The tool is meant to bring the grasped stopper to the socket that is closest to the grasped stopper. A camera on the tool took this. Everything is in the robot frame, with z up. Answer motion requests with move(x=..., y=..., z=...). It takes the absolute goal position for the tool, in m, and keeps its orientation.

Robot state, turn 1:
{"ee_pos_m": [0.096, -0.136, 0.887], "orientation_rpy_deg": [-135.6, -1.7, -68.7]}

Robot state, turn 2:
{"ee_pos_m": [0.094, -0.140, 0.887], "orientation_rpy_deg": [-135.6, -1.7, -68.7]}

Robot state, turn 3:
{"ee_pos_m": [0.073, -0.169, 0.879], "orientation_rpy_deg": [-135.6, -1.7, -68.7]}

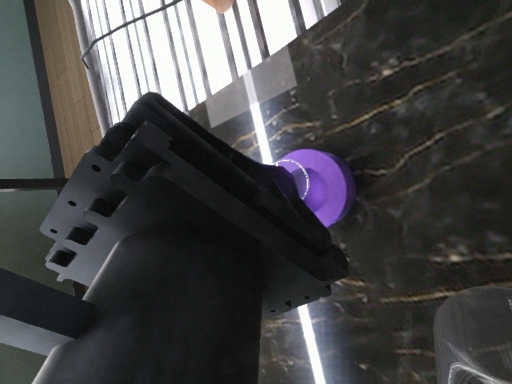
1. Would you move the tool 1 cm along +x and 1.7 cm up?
move(x=0.083, y=-0.169, z=0.896)
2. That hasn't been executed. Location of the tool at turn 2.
[0.094, -0.140, 0.887]
